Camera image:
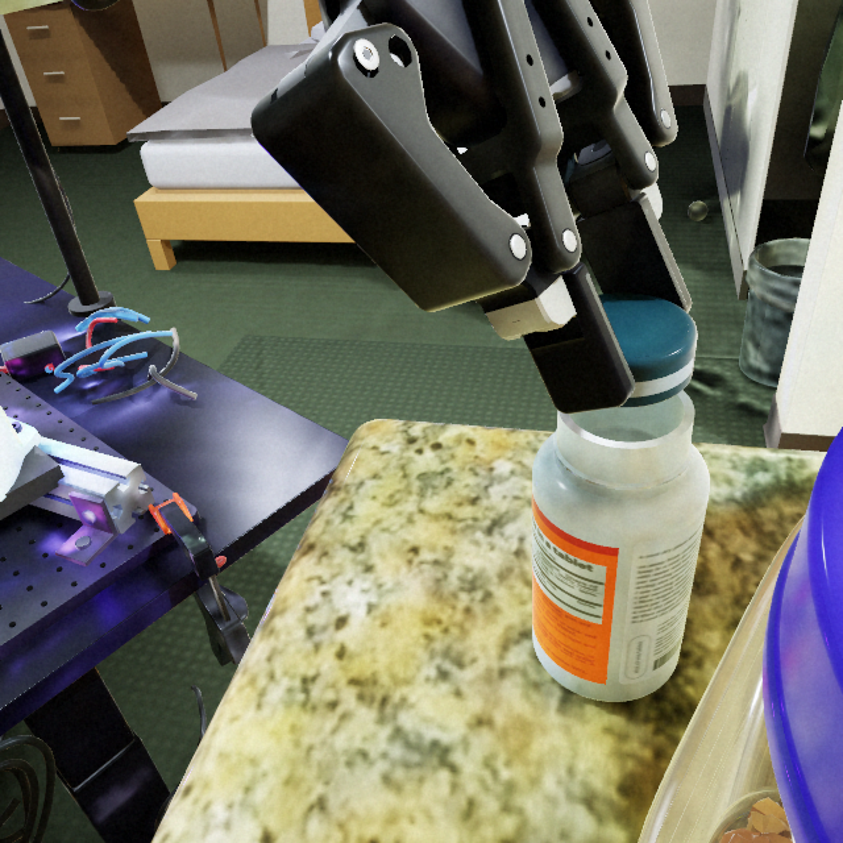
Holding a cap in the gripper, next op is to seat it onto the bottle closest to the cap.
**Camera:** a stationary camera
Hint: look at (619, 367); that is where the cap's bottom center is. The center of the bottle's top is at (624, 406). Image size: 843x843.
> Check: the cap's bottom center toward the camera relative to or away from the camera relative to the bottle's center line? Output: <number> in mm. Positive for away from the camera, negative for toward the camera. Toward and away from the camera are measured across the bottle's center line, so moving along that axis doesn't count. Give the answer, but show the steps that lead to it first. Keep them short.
Bottom at (619, 367), bottle at (624, 406)
Gap along the axis ≈ 5.1 mm
Pushed straight on, it lands at (618, 382)
Its miss has a component of 23.4 px away from the camera
Scale that way ≈ 2.07 px/mm
Offset = 23.4 / 2.07 = 11.3 mm
Answer: 11.3
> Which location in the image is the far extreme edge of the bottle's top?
(627, 369)
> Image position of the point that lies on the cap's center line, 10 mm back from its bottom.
(621, 337)
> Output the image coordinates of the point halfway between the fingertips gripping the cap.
(632, 364)
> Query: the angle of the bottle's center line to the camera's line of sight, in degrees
54°
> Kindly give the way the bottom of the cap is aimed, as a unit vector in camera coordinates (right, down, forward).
[0.10, 0.80, 0.60]
